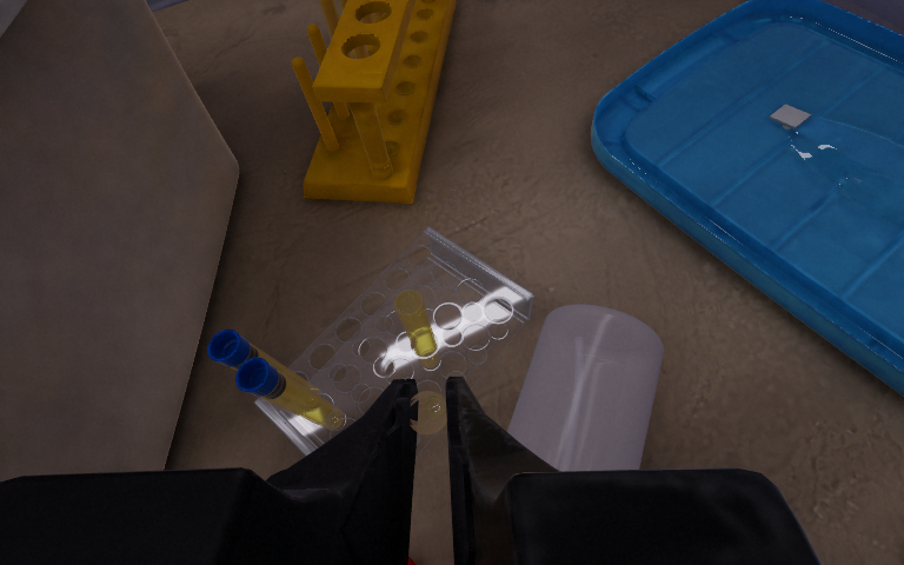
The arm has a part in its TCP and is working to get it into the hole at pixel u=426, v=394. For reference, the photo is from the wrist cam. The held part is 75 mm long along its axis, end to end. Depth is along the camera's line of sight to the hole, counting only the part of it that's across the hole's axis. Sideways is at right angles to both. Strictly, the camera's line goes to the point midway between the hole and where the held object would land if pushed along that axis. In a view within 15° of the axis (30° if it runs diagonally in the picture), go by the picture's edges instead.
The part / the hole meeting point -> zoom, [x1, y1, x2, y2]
[380, 320, 530, 470]
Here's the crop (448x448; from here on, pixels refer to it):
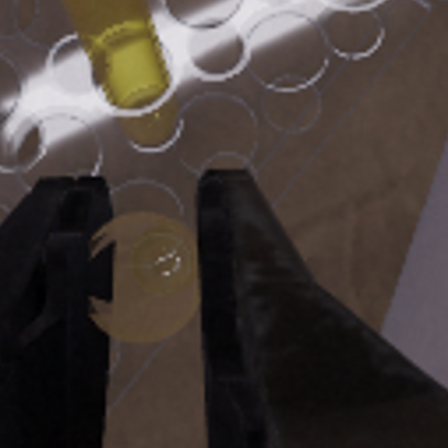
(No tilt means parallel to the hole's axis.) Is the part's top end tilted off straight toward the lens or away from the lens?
Toward the lens, 15.7 degrees.
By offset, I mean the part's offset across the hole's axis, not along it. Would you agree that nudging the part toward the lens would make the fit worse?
Yes
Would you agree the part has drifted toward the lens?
Yes
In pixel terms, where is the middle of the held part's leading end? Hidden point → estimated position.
(165, 259)
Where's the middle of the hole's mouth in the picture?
(139, 223)
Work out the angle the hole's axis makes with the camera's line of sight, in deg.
17.1
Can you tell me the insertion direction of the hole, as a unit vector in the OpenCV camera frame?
[0.08, 0.48, 0.87]
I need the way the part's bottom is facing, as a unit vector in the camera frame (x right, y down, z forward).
[0.00, 0.24, 0.97]
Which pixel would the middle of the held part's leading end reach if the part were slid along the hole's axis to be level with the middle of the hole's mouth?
(174, 277)
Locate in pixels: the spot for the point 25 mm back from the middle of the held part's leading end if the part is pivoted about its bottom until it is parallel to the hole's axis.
(144, 212)
